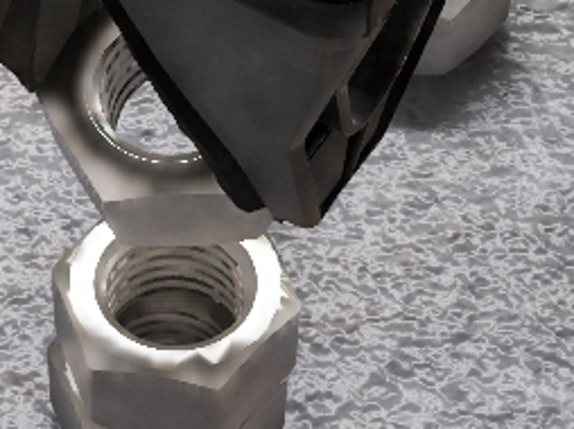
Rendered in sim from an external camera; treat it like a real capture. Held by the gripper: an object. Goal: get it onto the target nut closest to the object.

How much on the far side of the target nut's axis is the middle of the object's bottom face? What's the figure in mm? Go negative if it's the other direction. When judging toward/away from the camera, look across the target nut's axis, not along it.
2.8
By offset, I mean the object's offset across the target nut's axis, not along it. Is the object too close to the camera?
No.
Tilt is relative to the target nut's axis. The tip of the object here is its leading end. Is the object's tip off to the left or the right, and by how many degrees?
The right, 8°
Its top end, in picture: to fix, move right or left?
right
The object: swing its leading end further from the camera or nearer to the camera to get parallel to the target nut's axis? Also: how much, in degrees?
13° nearer
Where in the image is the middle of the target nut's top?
(176, 283)
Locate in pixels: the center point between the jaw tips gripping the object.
(193, 92)
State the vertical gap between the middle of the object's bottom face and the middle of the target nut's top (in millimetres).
20.7
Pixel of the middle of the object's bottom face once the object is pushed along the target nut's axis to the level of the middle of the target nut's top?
(190, 261)
